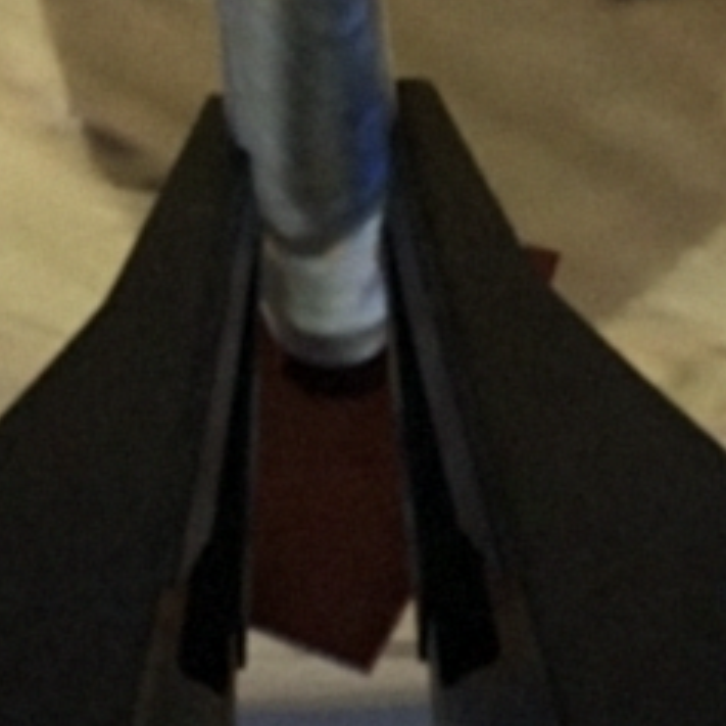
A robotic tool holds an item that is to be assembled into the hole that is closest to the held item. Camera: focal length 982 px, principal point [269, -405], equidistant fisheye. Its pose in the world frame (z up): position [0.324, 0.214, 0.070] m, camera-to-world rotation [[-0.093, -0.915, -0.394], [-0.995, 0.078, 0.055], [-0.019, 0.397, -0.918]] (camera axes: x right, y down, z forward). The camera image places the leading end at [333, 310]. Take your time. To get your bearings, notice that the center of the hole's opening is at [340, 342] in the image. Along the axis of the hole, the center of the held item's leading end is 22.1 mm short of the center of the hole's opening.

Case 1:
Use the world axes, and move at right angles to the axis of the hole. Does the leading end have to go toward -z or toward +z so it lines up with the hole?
-z

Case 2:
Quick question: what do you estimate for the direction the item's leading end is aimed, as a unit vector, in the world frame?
[-1.00, 0.00, 0.00]

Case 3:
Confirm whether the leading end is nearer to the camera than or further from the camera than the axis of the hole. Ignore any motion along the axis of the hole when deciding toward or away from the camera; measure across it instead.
Nearer

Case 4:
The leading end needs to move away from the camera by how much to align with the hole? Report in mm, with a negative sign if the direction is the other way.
+4.5

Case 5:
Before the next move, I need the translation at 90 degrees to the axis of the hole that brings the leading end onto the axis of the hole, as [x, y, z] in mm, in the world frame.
[0.0, -0.2, -4.5]

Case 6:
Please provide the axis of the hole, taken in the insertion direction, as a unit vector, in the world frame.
[-1.00, 0.00, 0.00]

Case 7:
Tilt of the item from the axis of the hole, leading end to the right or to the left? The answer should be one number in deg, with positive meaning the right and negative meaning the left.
0

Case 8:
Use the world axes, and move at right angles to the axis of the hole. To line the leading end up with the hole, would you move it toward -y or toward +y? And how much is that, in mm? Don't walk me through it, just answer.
0.2 mm -y

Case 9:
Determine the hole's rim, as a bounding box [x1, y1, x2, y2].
[275, 288, 406, 398]

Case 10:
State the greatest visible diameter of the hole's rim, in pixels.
132

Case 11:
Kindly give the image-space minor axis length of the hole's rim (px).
109

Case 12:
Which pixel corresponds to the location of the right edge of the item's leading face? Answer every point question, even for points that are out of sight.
[399, 302]

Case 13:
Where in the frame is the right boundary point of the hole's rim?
[407, 333]

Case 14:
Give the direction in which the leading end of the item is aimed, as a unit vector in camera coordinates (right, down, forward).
[0.09, 0.91, 0.39]

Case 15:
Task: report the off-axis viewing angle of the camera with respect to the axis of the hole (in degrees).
23

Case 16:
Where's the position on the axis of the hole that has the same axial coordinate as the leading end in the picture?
[334, 281]

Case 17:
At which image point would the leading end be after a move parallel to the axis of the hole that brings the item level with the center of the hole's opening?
[340, 368]
